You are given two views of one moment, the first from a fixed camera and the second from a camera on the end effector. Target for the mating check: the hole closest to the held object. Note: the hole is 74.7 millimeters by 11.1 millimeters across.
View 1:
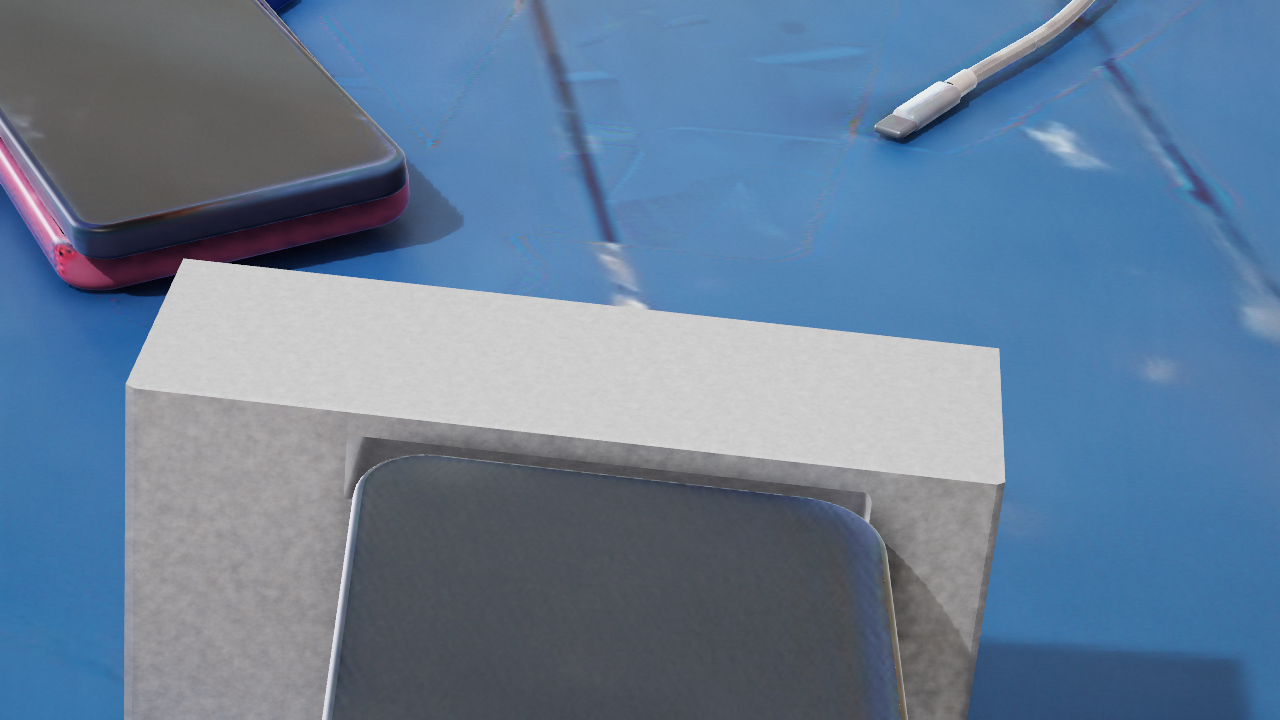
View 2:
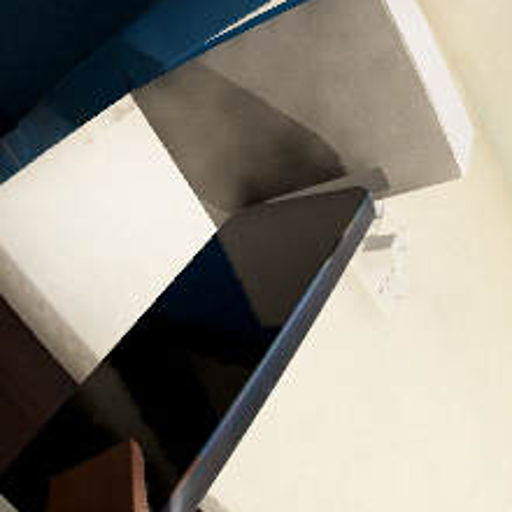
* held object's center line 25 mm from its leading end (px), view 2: (280, 238)
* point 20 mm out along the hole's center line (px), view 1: (593, 572)
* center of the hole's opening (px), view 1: (606, 497)
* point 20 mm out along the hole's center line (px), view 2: (294, 225)
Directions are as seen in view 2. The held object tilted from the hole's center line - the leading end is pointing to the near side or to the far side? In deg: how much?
2.9° to the near side
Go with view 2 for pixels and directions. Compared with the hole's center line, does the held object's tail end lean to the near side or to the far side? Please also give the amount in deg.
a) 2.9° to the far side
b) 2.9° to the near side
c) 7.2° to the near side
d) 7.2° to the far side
a
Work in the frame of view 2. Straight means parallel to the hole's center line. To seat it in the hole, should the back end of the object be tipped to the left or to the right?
right
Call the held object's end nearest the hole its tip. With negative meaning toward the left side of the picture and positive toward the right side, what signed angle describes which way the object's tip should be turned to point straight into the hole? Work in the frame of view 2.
-4.4°
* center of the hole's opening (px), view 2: (309, 199)
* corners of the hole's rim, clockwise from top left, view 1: (346, 434), (873, 493), (863, 559), (343, 501)
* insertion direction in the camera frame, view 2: [0.42, -0.58, 0.70]
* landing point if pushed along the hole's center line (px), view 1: (619, 493)
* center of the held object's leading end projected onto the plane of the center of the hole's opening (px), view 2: (307, 202)
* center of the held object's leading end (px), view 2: (305, 205)
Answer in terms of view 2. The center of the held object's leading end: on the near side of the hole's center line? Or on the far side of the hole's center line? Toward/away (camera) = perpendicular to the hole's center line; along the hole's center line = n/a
far side
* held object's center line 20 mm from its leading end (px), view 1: (617, 584)
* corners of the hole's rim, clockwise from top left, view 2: (237, 209), (380, 166), (391, 188), (249, 228)
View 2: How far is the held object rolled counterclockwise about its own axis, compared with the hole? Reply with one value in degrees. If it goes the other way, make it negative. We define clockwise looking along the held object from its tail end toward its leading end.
-3.2
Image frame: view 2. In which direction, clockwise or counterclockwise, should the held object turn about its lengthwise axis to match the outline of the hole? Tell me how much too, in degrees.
3.2° counterclockwise
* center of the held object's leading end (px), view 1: (617, 503)
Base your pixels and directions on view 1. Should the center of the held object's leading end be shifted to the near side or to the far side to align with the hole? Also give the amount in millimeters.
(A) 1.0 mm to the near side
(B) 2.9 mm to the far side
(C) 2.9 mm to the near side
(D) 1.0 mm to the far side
D
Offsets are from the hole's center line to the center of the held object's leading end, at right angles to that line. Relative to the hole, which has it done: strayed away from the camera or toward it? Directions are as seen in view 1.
toward
